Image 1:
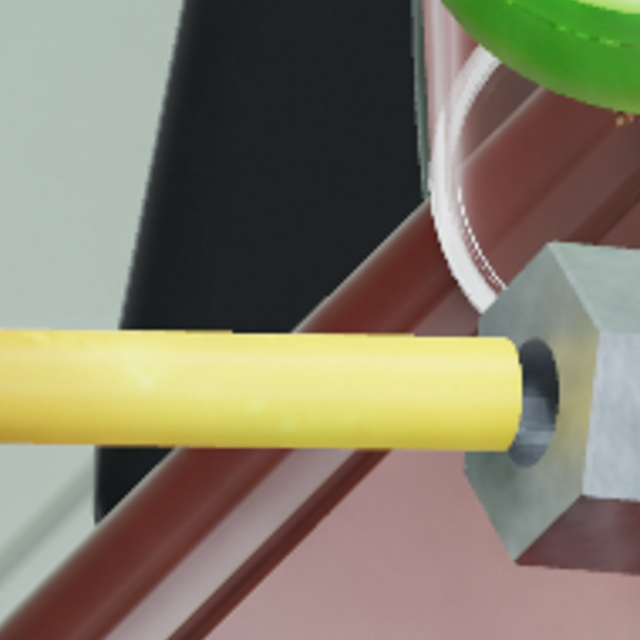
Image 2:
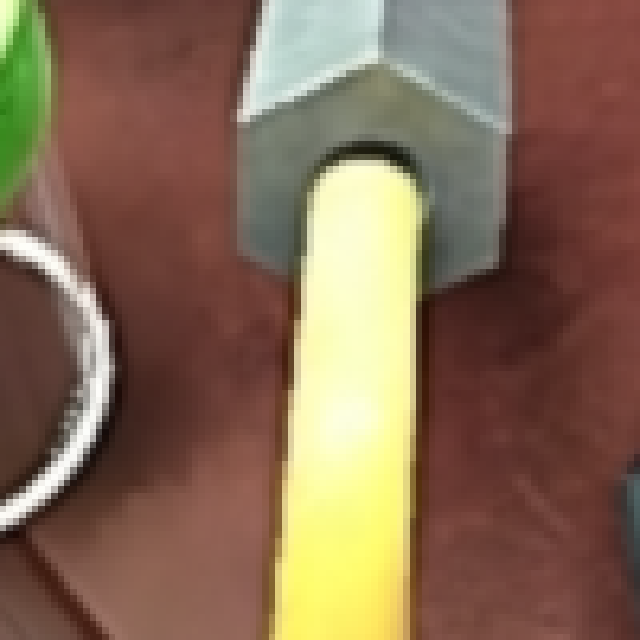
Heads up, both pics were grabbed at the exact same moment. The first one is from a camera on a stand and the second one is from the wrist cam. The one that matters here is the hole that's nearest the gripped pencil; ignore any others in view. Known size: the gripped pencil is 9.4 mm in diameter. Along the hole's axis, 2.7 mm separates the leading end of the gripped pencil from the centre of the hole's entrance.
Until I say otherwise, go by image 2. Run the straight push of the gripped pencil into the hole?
No. Swing the gripped pencil's rear end 8 degrees towards the camera, pivoting on its leading end. Then slide it straight in.
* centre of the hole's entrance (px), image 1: (530, 402)
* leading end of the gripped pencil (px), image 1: (503, 394)
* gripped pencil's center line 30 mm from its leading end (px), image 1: (158, 388)
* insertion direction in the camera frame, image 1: [0.91, 0.08, 0.41]
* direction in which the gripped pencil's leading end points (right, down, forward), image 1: [0.95, 0.01, 0.31]
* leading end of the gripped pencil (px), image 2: (365, 203)
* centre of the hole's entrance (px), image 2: (370, 193)
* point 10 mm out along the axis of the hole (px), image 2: (365, 250)
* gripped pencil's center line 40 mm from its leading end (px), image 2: (345, 530)
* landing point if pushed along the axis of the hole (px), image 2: (367, 189)
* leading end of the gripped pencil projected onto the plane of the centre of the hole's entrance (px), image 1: (531, 397)
